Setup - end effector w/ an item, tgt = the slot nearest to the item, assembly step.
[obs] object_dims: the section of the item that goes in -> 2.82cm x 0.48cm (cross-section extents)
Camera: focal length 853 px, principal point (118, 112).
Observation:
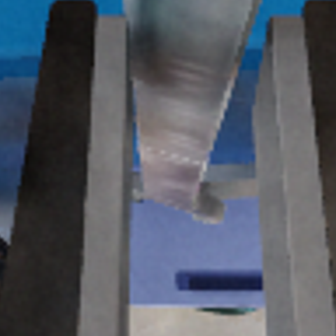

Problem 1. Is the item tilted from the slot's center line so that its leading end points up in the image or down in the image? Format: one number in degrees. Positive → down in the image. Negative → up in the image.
-1.1
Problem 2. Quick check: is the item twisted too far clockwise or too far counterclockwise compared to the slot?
clockwise
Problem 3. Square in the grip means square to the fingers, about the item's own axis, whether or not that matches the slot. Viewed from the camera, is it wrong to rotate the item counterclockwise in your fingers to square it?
No
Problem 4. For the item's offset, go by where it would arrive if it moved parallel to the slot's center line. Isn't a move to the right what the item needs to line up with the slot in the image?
Yes
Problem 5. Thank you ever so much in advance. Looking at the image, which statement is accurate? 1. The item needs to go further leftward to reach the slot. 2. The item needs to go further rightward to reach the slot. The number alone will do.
2
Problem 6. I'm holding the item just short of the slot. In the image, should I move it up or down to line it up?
down
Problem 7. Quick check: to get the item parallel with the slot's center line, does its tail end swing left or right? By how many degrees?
Left, 7.5 degrees
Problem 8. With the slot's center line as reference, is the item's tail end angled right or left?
Right
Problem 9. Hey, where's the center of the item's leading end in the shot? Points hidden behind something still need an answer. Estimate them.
(168, 203)
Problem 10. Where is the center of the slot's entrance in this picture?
(224, 280)
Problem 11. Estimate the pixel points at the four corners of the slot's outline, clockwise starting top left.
(176, 271), (272, 270), (273, 291), (176, 290)
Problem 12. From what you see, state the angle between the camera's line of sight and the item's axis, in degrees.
6.5 degrees
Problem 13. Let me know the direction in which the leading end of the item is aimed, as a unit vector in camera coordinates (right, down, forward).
[0.04, 0.22, 0.98]
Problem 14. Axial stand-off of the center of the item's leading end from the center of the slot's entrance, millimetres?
Hard to tell when looking along the axis: roughly 29 to 57 mm. A side view would help.
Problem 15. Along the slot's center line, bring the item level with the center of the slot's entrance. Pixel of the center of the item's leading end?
(185, 222)
